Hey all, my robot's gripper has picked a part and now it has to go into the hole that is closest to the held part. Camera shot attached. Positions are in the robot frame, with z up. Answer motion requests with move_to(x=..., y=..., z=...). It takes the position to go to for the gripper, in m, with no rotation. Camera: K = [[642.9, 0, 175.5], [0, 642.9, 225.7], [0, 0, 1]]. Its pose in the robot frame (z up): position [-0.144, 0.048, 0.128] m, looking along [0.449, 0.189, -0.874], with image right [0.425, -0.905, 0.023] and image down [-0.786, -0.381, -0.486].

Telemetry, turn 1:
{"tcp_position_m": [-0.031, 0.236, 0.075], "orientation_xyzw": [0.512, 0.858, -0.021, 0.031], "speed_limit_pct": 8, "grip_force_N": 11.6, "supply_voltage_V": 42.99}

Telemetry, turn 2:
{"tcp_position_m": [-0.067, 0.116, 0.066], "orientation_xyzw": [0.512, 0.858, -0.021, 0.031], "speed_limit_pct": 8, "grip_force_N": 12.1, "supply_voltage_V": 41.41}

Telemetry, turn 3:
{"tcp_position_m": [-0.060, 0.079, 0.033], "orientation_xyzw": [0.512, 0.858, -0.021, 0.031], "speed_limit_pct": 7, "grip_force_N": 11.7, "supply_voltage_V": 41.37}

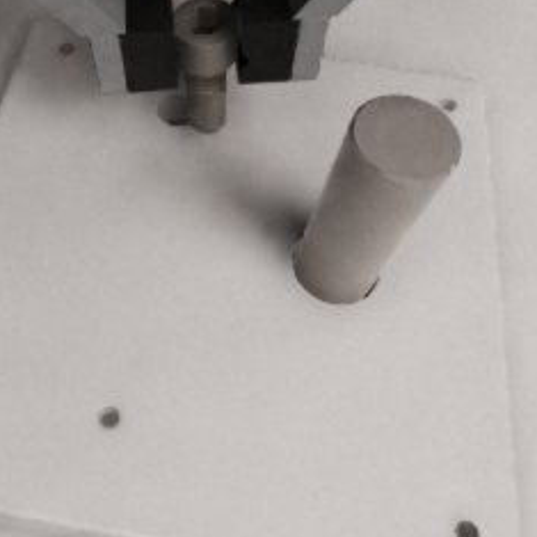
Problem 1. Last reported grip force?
11.7 N
